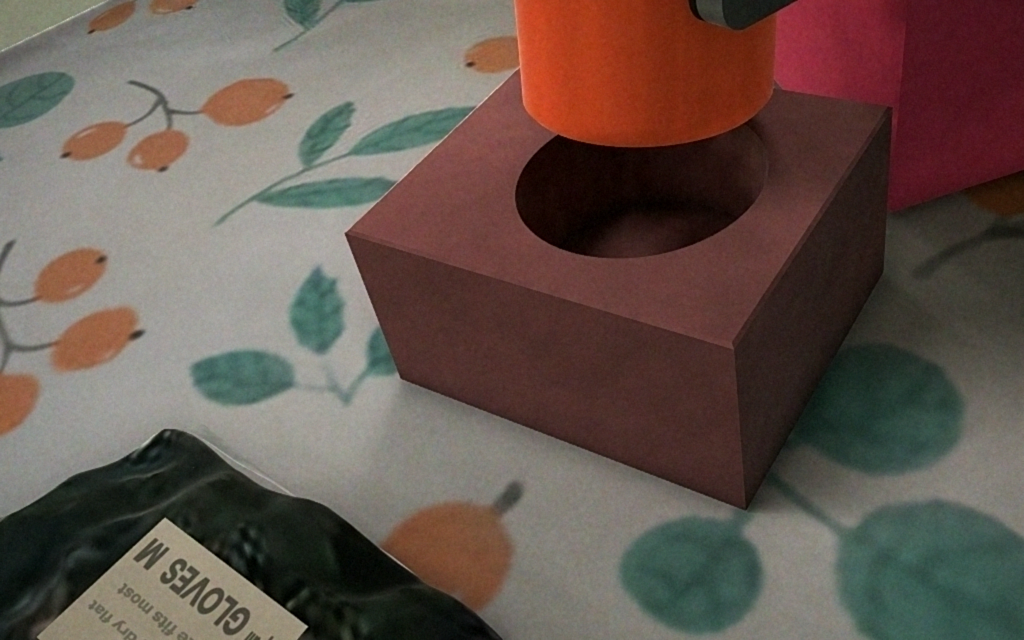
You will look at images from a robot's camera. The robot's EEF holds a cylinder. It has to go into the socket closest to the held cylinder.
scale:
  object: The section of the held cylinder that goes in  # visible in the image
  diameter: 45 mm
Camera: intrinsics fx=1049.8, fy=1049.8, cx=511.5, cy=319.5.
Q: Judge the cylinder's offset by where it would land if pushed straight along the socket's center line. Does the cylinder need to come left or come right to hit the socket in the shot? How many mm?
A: Left, 3 mm
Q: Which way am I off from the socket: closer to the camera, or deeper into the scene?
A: Deeper into the scene.
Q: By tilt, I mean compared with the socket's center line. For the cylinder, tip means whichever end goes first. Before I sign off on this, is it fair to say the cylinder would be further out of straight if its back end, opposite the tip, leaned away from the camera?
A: Yes
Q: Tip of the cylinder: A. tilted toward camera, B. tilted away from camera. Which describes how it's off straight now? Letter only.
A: A
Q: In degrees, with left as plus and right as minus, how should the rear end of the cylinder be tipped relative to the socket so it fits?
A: +6.1°
